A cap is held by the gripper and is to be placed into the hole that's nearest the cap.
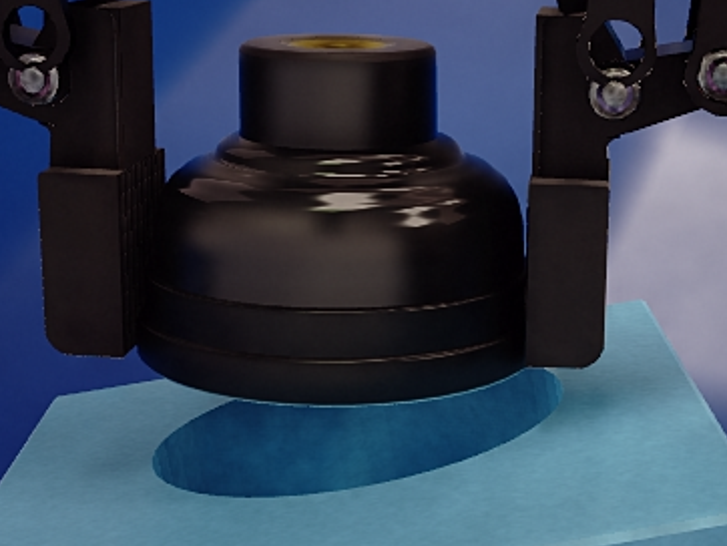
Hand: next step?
Tilt the cap's back end 10° left, pivoting on its leading end. Then guide it straight in.
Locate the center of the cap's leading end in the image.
[342, 348]
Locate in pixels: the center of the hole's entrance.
[358, 419]
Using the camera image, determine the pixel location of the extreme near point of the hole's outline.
[371, 485]
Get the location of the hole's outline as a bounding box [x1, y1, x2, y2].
[151, 356, 562, 497]
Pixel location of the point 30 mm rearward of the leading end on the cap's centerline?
[338, 55]
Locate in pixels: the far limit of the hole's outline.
[348, 367]
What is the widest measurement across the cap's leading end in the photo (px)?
404 px
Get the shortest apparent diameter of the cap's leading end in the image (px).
109 px
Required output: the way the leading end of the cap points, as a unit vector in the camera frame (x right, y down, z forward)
[-0.03, 0.95, 0.30]
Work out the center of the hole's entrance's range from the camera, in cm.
18.4 cm
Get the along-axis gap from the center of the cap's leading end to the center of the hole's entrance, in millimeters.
7.8 mm
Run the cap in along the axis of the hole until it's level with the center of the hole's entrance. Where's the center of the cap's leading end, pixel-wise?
[356, 419]
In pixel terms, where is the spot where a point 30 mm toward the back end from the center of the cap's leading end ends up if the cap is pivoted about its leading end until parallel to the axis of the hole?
[286, 58]
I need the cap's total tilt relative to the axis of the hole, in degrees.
10°
